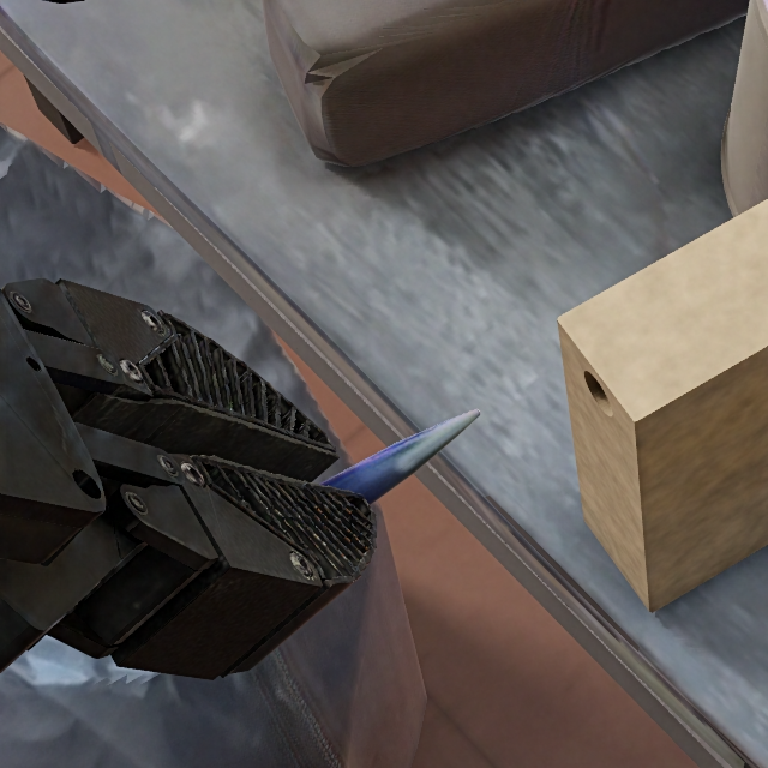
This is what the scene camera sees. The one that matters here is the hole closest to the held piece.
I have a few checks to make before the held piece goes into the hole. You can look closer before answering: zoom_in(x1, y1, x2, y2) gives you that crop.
zoom_in(350, 160, 700, 510)
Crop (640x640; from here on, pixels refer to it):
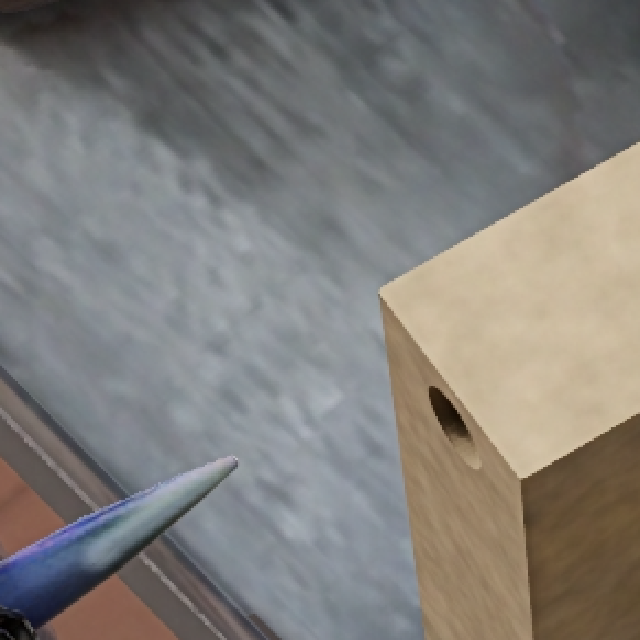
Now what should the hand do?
Swing the held piece's rear end 2° toward the top of the picture and 5° nearer to the camera, pivoting on its leading end. Move the held piece 8.5 mm toward the bottom of the picture and 5.2 mm nearer to the camera. Then push it straight in.
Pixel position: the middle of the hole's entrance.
(454, 427)
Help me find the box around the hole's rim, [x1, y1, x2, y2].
[428, 385, 480, 469]
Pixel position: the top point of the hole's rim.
(430, 385)
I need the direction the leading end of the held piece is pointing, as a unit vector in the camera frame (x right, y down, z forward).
[0.85, -0.53, 0.06]
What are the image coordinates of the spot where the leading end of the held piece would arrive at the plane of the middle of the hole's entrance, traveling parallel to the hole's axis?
(405, 364)
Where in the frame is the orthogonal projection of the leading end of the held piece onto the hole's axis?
(283, 525)
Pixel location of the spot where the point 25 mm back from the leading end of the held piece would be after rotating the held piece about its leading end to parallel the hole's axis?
(34, 574)
